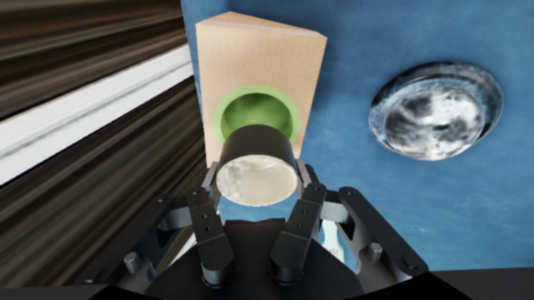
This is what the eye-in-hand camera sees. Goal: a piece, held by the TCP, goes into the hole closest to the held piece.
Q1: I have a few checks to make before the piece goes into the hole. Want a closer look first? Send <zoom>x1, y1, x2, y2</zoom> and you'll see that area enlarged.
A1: <zoom>170, 50, 320, 200</zoom>
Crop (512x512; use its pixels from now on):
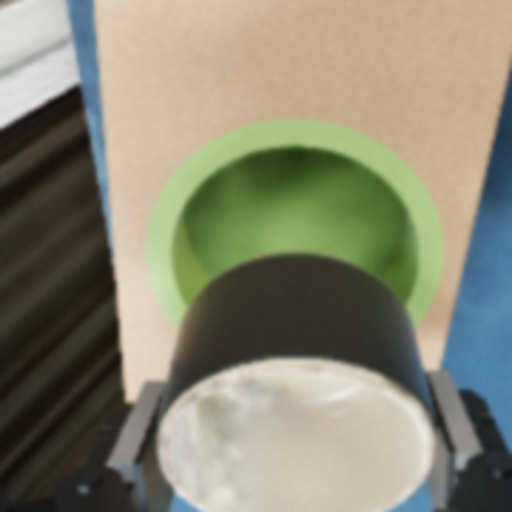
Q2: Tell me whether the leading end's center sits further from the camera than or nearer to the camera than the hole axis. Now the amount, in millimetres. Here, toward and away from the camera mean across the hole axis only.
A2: 13.0 mm further
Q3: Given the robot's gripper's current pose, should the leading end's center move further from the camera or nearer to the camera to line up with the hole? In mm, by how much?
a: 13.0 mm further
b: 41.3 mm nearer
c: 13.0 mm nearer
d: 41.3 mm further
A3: c
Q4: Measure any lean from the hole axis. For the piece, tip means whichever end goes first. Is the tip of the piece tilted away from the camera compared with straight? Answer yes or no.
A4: no
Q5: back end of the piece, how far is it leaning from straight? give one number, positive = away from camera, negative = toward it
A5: +9°
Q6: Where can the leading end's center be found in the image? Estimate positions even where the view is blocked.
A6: [297, 324]
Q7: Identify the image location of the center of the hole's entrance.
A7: [296, 265]
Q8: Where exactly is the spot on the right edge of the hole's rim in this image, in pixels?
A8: [419, 265]
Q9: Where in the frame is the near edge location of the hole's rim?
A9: [295, 145]
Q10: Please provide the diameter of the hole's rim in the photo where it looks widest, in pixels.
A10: 248
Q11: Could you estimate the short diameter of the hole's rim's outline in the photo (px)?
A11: 216
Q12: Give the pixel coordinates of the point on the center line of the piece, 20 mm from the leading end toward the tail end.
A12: [297, 383]
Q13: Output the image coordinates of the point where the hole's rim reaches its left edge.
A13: [171, 265]
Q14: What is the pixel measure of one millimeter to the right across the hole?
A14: 4.0
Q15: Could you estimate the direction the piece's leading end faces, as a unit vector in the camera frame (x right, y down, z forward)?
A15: [-0.03, -0.70, 0.71]
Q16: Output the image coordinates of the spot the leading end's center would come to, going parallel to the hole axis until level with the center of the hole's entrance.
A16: [297, 309]
